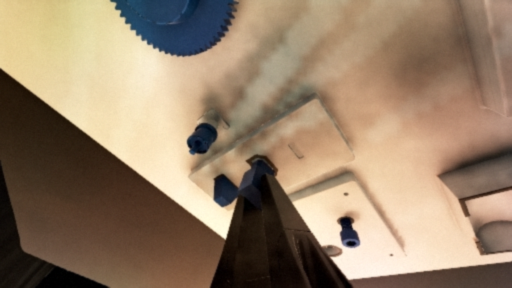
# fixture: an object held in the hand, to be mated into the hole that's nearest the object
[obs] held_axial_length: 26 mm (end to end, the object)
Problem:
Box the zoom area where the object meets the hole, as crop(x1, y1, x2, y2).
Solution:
crop(230, 120, 330, 220)
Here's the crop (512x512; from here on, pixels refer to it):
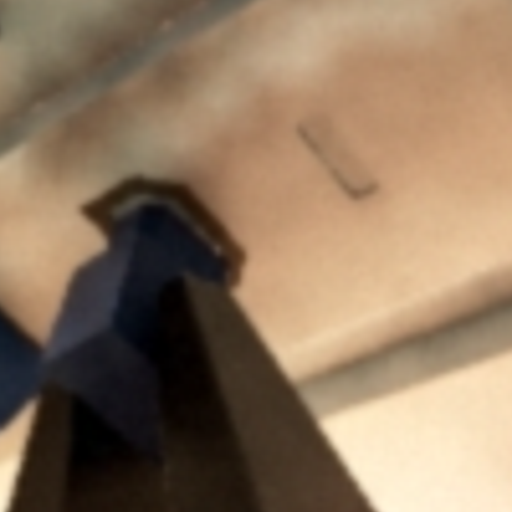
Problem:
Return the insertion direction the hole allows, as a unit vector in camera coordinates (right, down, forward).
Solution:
[0.16, -0.56, 0.82]
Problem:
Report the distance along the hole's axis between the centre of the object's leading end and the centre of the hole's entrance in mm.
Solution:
3 mm
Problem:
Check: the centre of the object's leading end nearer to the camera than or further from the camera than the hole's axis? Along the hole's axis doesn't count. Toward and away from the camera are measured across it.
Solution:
Nearer
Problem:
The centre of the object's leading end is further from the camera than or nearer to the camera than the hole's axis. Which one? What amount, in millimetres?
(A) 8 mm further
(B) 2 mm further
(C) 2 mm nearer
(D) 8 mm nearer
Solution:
C
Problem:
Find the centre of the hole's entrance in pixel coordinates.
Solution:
(172, 242)
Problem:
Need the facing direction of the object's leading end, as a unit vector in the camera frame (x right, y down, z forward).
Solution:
[0.21, -0.56, 0.80]
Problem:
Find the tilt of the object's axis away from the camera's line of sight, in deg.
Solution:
43°
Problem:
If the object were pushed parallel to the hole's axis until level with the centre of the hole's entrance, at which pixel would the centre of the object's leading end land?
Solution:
(180, 230)
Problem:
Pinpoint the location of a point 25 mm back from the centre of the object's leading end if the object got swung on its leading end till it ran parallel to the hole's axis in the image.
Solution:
(149, 391)
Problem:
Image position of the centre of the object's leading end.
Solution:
(177, 246)
